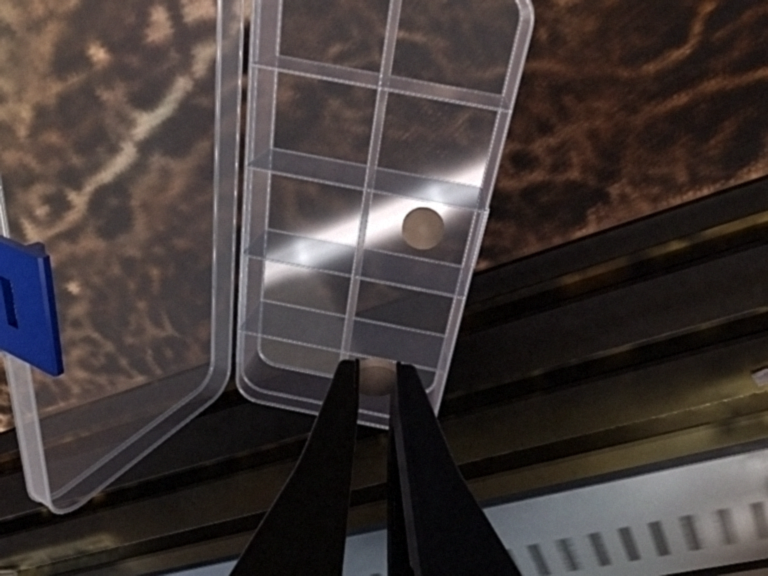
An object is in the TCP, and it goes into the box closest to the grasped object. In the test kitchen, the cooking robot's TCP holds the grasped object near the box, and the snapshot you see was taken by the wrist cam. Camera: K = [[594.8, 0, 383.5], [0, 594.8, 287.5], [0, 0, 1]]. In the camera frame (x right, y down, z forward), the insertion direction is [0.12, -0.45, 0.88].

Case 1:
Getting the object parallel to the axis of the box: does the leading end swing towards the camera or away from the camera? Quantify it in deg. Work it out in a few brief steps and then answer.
If it were straight, the object would be seen about 36° from end-on
It's seen about 51° from end-on
Its tail end leans 51 - 36 = 15° away from the camera, so its leading end points towards the camera
Final answer: 15° away

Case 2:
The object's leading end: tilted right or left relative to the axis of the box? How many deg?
10° left

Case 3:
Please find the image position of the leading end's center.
(375,369)

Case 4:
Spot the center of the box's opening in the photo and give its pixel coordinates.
(400,325)

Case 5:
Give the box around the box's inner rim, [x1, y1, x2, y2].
[343, 277, 462, 370]

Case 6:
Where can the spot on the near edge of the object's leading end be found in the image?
(380,354)

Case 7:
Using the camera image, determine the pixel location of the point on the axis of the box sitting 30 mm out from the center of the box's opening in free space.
(388,390)

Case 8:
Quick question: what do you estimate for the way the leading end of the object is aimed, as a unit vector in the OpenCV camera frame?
[0.00, -0.69, 0.72]

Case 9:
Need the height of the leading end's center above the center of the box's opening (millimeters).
22.1

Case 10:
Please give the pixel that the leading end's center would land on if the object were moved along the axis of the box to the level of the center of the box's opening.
(386,324)

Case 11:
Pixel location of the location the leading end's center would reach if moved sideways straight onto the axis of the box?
(392,371)

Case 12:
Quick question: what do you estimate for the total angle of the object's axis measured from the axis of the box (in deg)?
18
